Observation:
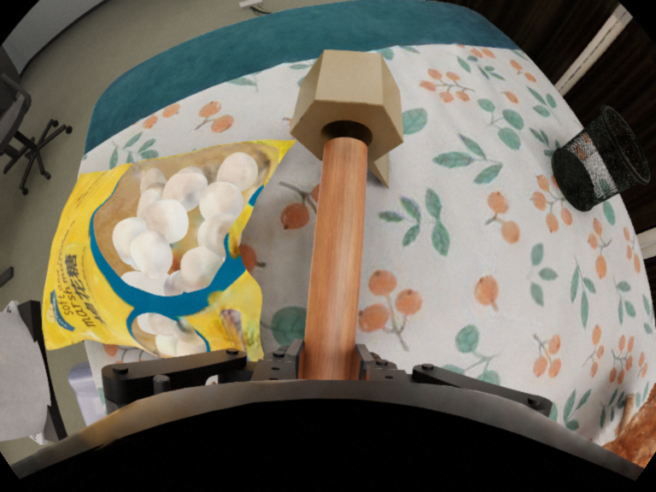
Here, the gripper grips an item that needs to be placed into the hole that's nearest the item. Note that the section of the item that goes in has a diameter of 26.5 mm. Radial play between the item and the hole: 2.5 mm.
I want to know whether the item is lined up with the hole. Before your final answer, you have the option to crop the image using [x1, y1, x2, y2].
[210, 70, 440, 300]
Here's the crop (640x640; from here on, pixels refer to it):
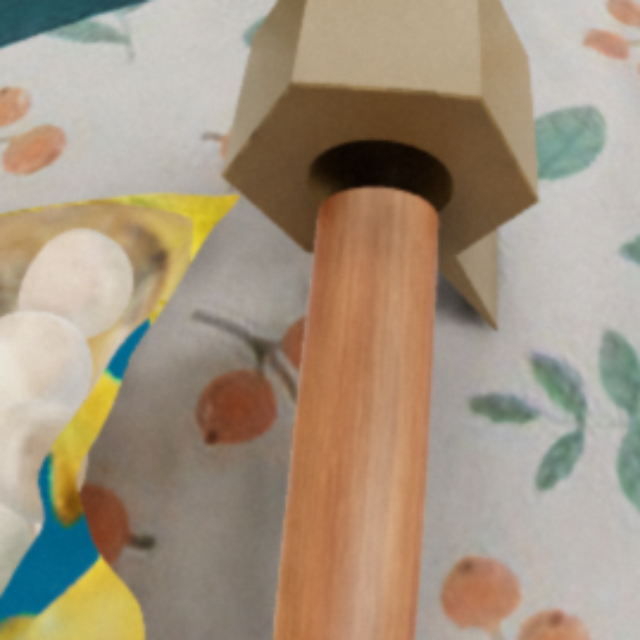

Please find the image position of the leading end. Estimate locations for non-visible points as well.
(378, 216)

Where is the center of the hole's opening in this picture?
(380, 186)

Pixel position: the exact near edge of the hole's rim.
(383, 138)

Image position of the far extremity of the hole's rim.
(376, 227)

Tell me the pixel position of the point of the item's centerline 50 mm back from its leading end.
(362, 439)

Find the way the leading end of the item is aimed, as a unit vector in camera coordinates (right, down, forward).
[0.08, -0.99, 0.13]

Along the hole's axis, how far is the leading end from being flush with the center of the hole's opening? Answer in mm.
4.3 mm

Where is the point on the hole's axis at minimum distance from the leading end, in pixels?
(378, 202)

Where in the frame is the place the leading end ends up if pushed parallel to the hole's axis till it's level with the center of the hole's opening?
(380, 201)

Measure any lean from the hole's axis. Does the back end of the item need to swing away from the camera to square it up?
No

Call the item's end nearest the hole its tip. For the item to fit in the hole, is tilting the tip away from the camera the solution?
Yes

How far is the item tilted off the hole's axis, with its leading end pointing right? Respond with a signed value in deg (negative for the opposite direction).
-1

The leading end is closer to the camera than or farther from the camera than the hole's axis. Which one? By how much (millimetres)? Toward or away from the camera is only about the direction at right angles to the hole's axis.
farther, 5.4 mm

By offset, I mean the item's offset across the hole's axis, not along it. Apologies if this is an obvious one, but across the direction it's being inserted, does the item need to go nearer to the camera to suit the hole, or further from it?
nearer
